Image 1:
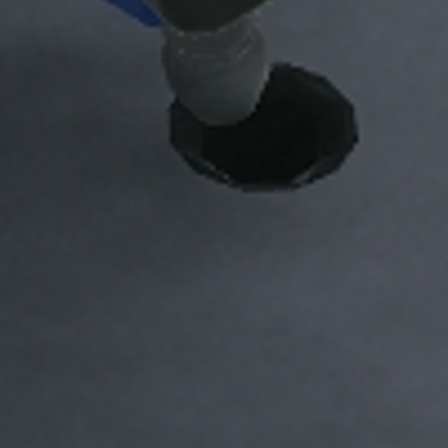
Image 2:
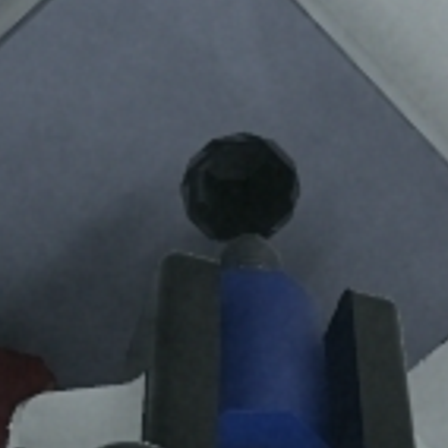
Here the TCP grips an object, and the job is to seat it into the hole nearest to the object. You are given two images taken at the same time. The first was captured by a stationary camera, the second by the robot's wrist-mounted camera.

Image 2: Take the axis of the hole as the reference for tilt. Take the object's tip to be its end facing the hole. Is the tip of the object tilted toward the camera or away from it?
toward
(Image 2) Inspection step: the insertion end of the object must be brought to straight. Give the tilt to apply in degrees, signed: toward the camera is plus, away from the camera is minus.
-11°
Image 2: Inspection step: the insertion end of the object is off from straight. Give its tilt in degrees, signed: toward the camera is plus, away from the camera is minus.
11°
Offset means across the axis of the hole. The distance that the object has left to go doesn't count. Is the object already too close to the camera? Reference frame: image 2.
No
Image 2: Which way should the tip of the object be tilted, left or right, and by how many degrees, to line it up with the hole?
Left, 4 degrees
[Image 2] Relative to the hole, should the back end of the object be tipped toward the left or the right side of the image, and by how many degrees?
Toward the right side, 4 degrees
